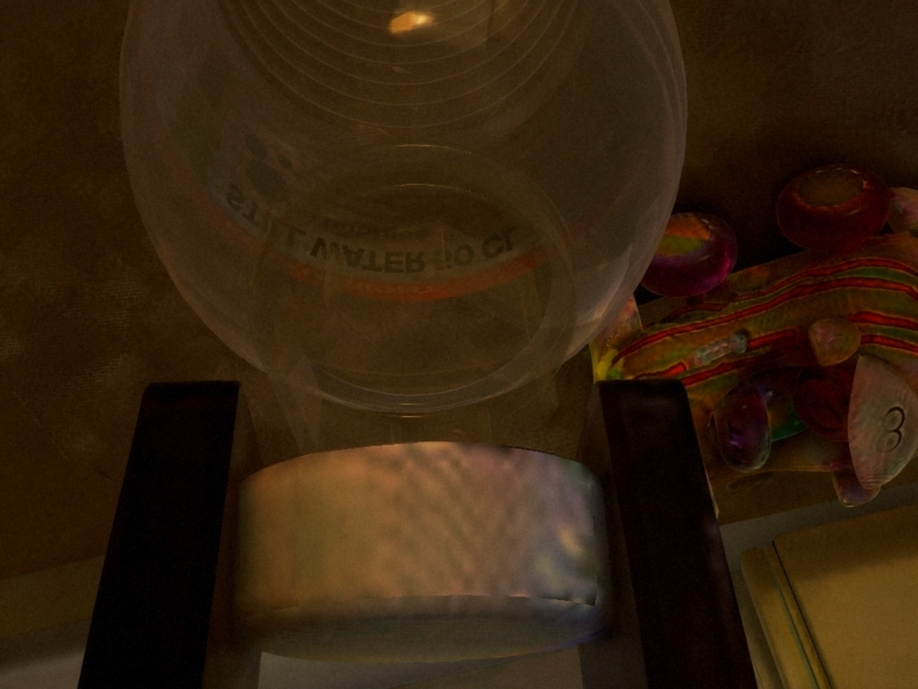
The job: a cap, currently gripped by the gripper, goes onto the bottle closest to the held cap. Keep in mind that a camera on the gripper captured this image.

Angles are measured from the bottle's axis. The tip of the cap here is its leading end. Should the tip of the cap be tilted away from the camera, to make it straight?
Yes

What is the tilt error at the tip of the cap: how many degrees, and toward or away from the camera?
26.0° toward the camera

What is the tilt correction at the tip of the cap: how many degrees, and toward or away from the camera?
26.0° away from the camera

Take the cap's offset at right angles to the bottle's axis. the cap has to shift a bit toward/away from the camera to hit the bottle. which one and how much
toward, 5 mm
